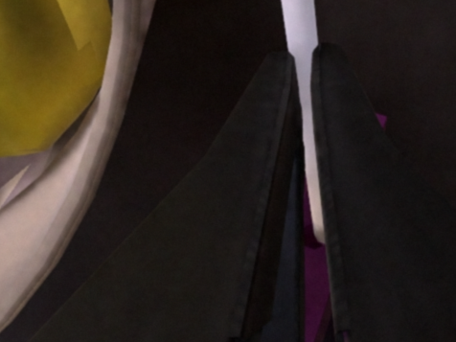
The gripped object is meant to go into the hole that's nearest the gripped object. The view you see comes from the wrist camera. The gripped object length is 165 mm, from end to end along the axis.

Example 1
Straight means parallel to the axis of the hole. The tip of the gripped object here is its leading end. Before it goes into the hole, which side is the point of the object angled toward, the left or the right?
It's angled toward the right.

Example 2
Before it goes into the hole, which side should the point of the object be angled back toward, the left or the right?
It should be angled back toward the left.

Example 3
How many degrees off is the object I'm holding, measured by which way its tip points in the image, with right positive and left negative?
3°

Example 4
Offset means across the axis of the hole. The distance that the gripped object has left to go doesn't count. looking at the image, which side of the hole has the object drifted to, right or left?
right

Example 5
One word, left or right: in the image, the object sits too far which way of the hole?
right

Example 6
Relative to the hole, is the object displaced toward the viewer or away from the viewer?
Toward the viewer

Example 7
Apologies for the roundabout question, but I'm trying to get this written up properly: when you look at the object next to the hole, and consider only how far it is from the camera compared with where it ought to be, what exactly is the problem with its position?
It's too close to the camera
